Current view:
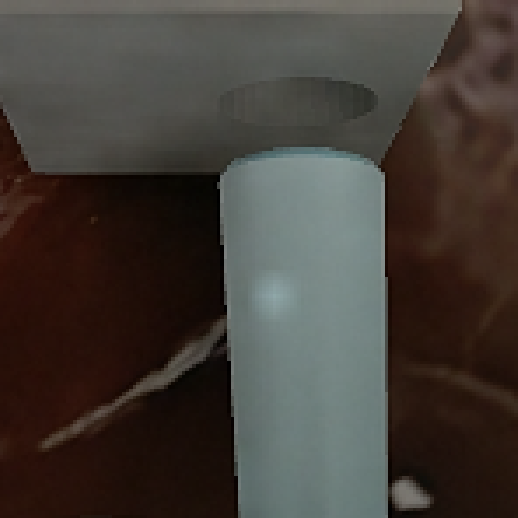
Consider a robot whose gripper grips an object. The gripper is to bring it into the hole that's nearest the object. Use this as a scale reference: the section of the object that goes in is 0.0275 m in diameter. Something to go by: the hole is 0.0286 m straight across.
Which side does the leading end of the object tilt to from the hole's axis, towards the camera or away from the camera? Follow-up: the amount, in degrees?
Away, 2°

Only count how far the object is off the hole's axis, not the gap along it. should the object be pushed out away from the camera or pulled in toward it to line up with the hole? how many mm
pushed out away from the camera, 6.0 mm

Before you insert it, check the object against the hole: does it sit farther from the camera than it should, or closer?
Closer
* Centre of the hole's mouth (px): [297, 103]
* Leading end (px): [300, 163]
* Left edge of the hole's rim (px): [217, 105]
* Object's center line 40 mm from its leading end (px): [309, 411]
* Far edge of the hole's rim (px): [298, 127]
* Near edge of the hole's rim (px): [296, 77]
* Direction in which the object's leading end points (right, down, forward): [0.01, -0.90, 0.44]
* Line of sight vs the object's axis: 73°
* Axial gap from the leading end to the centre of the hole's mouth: 12.6 mm
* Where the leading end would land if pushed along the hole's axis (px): [298, 92]
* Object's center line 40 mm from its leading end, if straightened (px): [310, 412]
